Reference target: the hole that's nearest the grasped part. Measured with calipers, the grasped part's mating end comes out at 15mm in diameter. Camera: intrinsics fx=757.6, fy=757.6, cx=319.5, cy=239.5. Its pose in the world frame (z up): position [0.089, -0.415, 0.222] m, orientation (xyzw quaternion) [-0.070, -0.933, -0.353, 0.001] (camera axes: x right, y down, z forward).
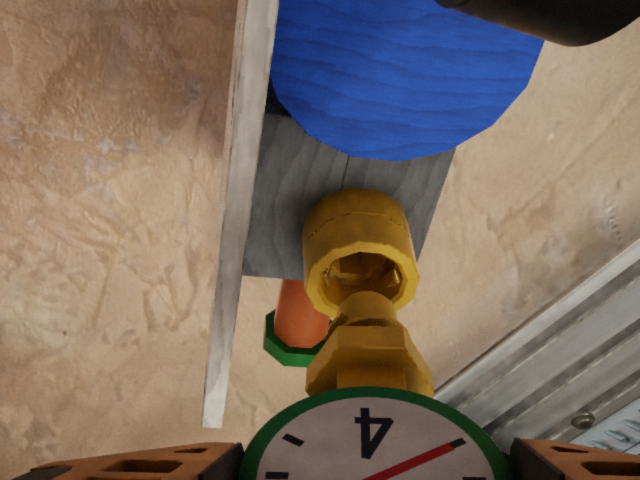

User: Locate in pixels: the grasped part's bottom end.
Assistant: (366, 312)
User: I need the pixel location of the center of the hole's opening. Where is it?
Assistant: (362, 285)
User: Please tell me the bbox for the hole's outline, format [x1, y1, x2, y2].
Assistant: [320, 253, 404, 314]
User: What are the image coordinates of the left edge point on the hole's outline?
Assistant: (320, 290)
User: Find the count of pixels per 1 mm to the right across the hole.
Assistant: 3.9
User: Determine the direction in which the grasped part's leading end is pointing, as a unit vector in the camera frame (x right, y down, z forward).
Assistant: [0.03, -0.50, 0.87]
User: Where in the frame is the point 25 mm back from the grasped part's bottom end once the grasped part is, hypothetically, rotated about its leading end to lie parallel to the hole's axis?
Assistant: (377, 395)
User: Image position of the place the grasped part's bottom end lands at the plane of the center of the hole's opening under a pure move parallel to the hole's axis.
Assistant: (362, 280)
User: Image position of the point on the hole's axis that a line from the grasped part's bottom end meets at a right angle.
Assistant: (366, 317)
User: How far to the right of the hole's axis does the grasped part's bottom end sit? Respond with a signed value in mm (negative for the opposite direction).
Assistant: +0.2
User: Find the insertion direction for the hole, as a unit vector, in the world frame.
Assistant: [0.00, 0.00, -1.00]
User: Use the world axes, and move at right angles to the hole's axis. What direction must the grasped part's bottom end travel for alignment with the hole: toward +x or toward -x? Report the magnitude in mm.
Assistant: 0.2 mm +x
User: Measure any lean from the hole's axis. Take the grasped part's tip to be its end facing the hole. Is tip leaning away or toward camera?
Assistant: away
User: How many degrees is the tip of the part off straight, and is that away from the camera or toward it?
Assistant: 12°, away from the camera
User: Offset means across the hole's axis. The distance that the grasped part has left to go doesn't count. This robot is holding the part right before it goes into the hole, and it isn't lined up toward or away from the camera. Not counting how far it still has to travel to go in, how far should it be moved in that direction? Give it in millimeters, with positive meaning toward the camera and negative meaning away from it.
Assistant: -1.8 mm
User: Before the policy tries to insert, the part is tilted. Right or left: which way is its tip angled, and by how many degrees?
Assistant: Right, 3 degrees
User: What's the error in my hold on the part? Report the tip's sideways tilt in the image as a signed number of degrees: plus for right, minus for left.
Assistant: 3°
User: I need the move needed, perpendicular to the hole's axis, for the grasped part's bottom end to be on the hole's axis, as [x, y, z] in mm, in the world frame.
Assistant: [0.2, 1.8, 0.0]
